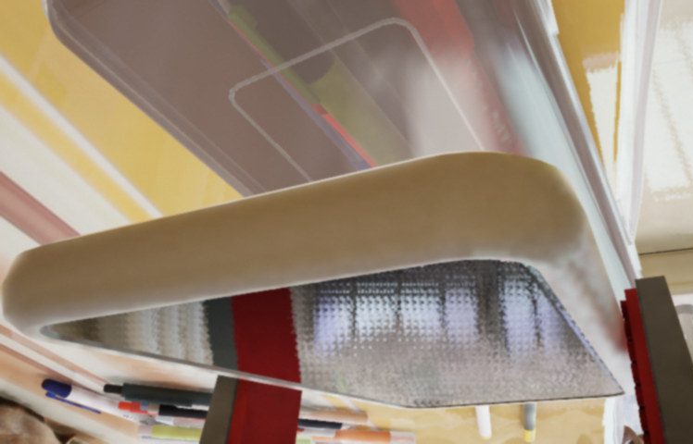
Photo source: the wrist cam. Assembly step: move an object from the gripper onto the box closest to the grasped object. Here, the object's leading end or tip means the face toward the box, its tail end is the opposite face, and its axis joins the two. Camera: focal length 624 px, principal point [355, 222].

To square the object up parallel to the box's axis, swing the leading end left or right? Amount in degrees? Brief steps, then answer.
Leading end at [432, 325]
10 mm back along its center line: [436, 373]
If it were straight, that would be at [435, 370]
The difference has a component of 0.3 px right
At about 4.94 px/mm, that's 0.3 / 4.94 = 0.1 mm
Its tail end leans asin(0.1 / 10) = 1° that way, so its leading end points left
Final answer: Right, 1°

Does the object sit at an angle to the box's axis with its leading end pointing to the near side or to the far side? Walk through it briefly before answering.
Leading end at [432, 325]
10 mm back along its center line: [436, 373]
If it were straight, that would be at [435, 370]
The difference has a component of 3.7 px to the far side
At about 1.74 px/mm, that's 3.7 / 1.74 = 2.1 mm
Its tail end leans asin(2.1 / 10) = 12° that way, so its leading end points to the near side
Final answer: Near side

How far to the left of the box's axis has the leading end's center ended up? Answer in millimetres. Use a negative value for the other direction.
+1.7

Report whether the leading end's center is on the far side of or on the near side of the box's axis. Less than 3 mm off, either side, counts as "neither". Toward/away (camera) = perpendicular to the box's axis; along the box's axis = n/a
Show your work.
Leading end at [432, 325], box at [433, 219]
Gap along the axis ≈ 34.4 mm
Pushed straight on, it lands at [424, 194]
Its miss has a component of 25.5 px to the near side
Scale that way ≈ 2.3 px/mm
Offset = 25.5 / 2.3 = 11.1 mm
Final answer: Near side

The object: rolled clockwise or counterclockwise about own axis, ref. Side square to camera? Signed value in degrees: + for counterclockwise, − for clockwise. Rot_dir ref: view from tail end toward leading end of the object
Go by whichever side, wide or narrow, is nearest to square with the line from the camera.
+18

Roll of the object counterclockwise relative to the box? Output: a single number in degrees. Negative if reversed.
-3

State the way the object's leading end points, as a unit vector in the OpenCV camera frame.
[-0.02, -0.93, 0.37]

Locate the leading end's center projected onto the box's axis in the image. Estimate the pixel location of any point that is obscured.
[442, 345]
